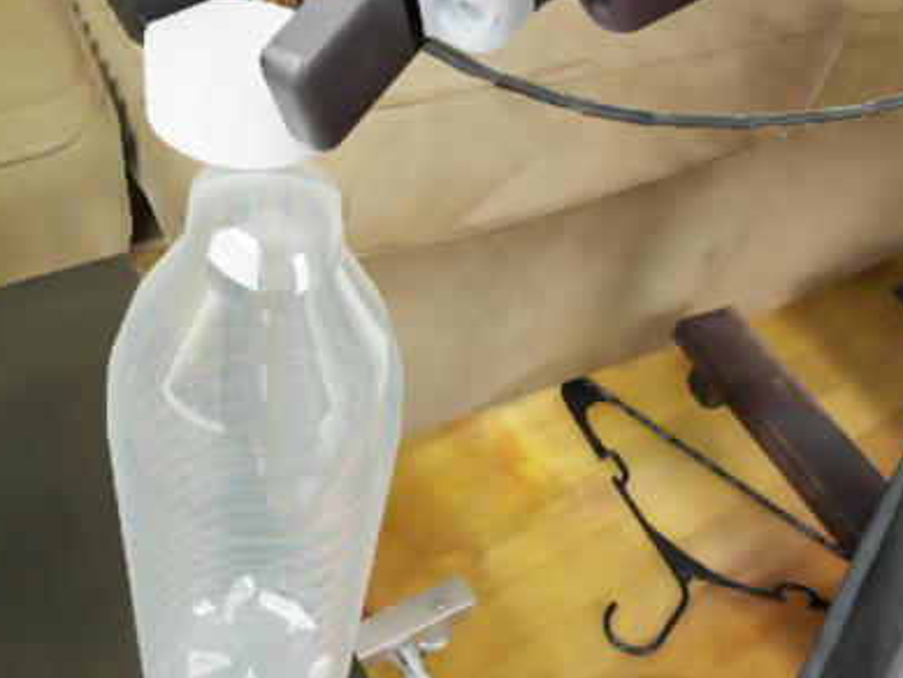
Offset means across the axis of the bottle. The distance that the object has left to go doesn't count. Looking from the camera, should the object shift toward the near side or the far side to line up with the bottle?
Near side

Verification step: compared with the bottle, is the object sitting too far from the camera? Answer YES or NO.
YES

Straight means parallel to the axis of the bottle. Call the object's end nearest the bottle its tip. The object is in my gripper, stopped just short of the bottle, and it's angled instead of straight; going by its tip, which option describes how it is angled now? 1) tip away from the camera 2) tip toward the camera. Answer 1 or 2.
2

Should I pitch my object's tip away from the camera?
Yes.

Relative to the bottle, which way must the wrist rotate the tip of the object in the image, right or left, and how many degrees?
Right, 2 degrees

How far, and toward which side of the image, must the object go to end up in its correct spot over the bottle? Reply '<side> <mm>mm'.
right 4.2mm

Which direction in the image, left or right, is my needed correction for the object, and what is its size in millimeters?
Right, 4.2 mm

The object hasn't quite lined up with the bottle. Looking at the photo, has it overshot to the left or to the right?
It has overshot to the left.
